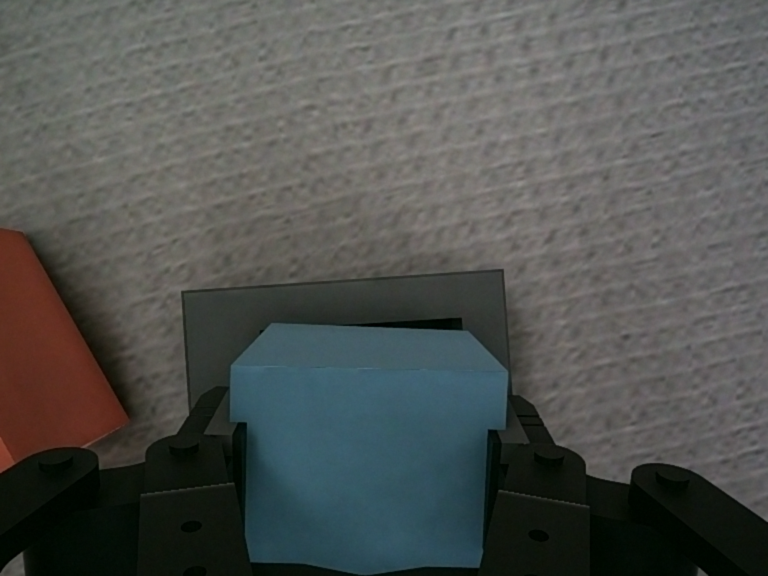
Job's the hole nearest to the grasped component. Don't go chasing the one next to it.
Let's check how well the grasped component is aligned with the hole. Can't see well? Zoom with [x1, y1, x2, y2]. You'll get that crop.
[180, 106, 650, 576]
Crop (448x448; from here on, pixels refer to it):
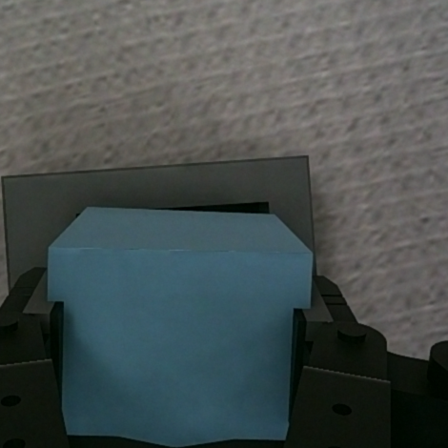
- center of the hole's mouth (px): (179, 304)
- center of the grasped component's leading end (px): (178, 303)
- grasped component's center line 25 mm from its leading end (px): (177, 333)
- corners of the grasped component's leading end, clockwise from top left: (86, 206), (274, 213), (266, 396), (82, 391)
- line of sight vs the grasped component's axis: 16°
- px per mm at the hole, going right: 3.6
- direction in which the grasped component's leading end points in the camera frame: [-0.02, -0.08, 1.00]
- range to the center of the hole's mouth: 18.5 cm

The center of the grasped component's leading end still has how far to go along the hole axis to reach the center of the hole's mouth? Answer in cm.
Can't tell exactly from nearly end-on: about 0 to 0.8 cm. A side view would help.
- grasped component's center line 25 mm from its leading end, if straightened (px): (178, 322)
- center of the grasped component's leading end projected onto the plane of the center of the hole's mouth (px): (178, 300)
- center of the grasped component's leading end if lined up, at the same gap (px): (179, 308)

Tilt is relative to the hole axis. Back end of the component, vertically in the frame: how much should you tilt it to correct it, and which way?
6°, up

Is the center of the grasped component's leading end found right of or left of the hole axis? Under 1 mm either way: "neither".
neither

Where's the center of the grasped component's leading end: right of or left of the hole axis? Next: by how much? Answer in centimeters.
0.0 cm

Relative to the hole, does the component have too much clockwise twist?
Yes.

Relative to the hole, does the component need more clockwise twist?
No.

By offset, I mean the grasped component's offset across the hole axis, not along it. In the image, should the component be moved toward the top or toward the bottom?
Bottom

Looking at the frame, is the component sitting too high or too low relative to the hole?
Too high
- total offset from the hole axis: 0.1 cm
